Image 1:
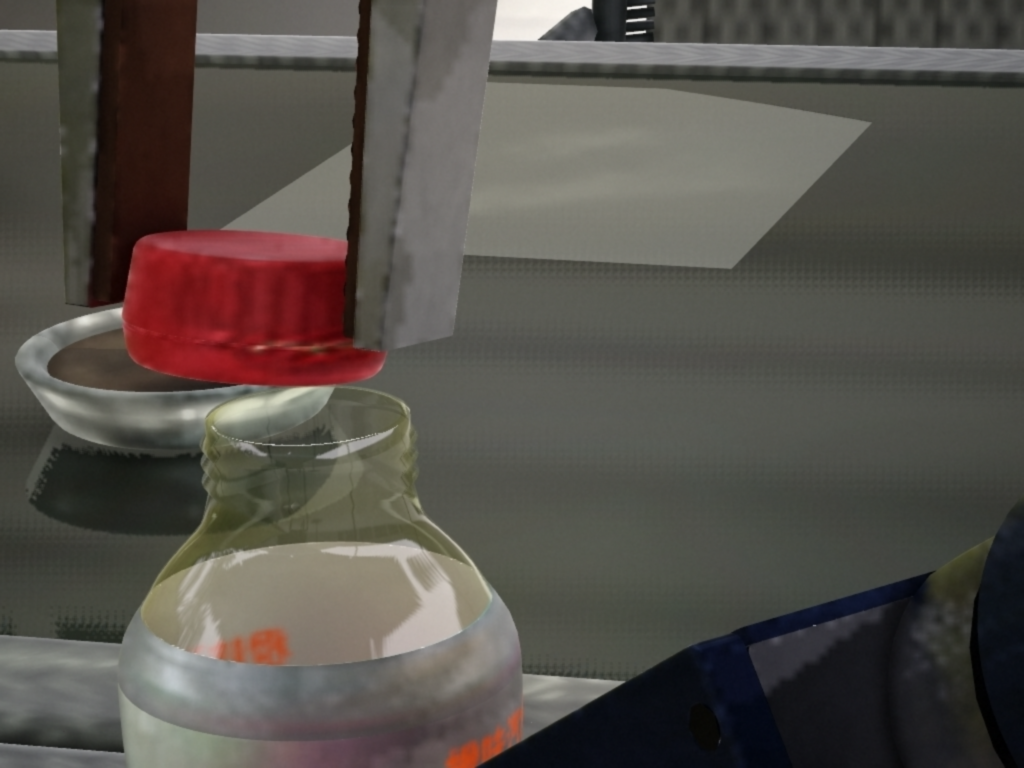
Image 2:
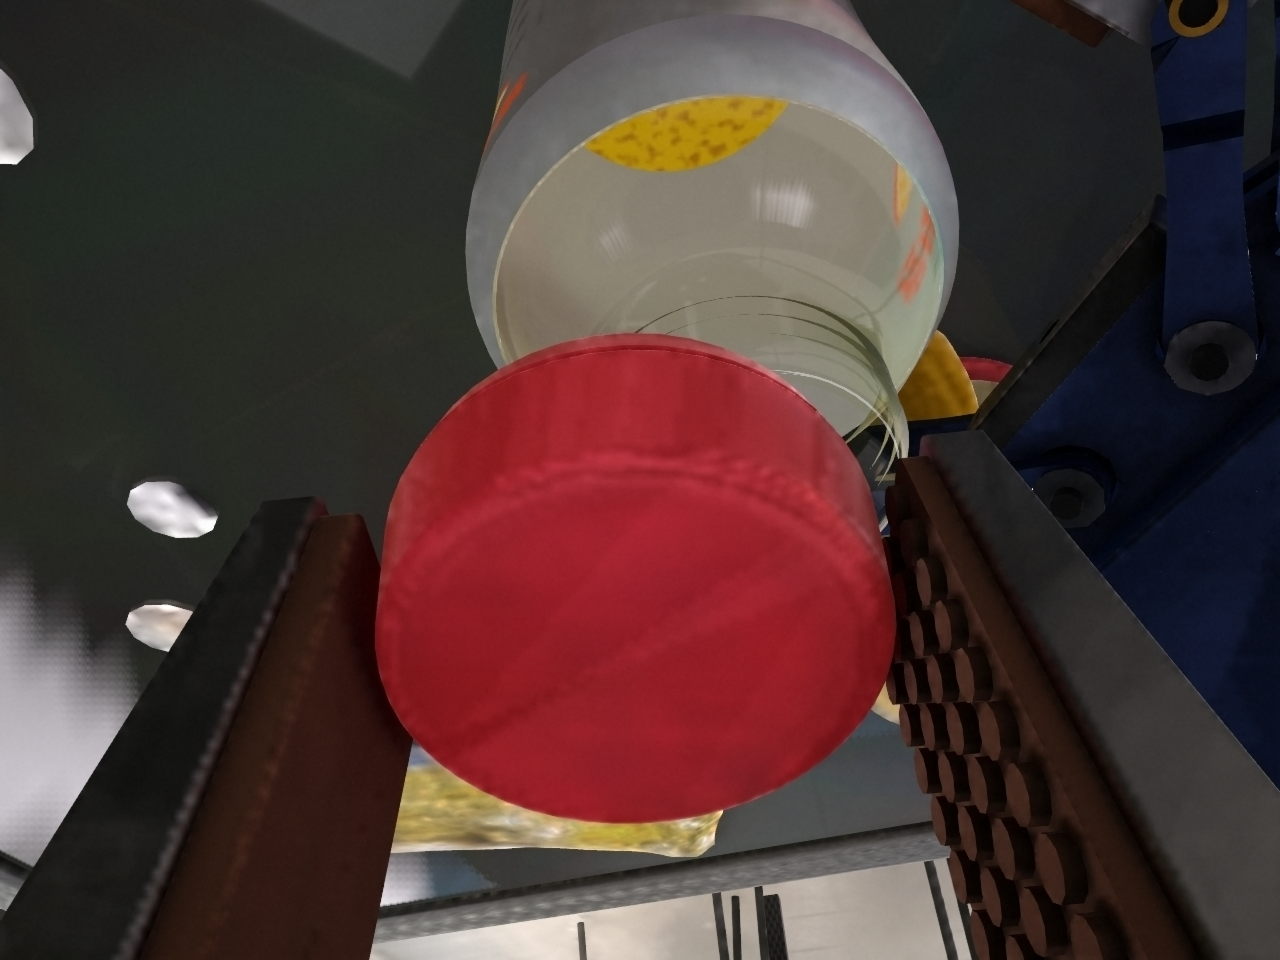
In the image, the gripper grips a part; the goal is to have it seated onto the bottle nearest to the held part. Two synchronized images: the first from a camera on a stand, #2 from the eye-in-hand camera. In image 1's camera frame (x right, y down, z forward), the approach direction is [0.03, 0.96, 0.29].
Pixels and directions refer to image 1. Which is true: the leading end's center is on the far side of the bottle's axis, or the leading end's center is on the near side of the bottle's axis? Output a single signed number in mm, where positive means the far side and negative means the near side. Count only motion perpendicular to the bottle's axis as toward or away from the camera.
8.5

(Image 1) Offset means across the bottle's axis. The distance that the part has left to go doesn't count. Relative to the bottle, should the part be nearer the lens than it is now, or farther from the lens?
Nearer
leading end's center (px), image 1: [255, 366]
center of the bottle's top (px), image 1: [307, 415]
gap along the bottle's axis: 5.2 mm
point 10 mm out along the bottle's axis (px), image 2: [759, 579]
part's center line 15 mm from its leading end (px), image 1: [260, 264]
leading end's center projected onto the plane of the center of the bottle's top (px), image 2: [629, 479]
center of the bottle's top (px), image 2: [746, 495]

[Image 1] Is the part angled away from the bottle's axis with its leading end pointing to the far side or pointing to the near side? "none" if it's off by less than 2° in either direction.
near side

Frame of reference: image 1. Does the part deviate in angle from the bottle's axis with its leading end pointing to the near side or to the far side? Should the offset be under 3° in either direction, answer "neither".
near side
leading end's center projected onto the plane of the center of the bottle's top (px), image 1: [256, 400]
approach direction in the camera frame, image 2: [-0.03, -0.70, 0.71]
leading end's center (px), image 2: [630, 521]

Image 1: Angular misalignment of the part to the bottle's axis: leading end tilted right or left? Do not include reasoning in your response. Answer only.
left
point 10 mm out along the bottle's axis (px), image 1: [304, 348]
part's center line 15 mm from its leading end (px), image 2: [637, 646]

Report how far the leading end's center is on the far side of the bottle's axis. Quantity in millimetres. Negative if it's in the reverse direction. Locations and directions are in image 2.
-3.6

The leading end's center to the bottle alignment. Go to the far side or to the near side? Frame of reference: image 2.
far side

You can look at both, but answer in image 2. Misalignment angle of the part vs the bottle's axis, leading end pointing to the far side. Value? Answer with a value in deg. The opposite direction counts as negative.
10
